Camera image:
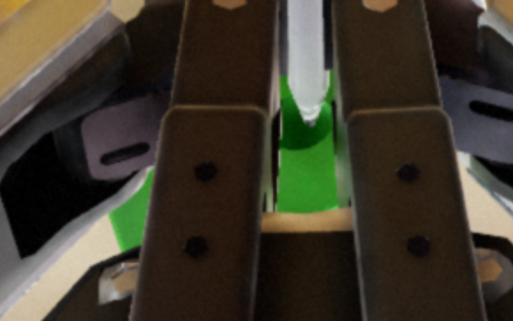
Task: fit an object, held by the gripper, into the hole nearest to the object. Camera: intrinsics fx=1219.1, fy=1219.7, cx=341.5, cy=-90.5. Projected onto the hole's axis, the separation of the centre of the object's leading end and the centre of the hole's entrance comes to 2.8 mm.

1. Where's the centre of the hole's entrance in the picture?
(299, 121)
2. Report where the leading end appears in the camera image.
(310, 122)
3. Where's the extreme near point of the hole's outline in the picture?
(306, 149)
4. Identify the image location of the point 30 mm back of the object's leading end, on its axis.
(306, 16)
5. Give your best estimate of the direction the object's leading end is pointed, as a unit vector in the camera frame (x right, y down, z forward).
[0.01, 0.75, 0.66]
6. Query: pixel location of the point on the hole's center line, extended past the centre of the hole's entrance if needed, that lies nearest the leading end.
(297, 113)
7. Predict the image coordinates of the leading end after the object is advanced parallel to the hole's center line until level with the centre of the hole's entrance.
(312, 130)
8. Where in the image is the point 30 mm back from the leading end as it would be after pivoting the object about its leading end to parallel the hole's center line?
(285, 26)
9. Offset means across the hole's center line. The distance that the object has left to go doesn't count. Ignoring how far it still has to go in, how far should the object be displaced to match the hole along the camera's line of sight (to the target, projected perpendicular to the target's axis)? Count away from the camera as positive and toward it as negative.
+3.0 mm
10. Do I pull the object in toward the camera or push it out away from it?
Push it out away from the camera, 3.0 mm.
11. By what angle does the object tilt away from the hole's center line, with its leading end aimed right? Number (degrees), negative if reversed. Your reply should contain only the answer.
-8
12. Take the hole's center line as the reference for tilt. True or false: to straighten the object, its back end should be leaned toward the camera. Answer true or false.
true
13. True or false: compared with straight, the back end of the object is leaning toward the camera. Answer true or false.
false
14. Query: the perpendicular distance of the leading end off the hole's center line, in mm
3.6 mm
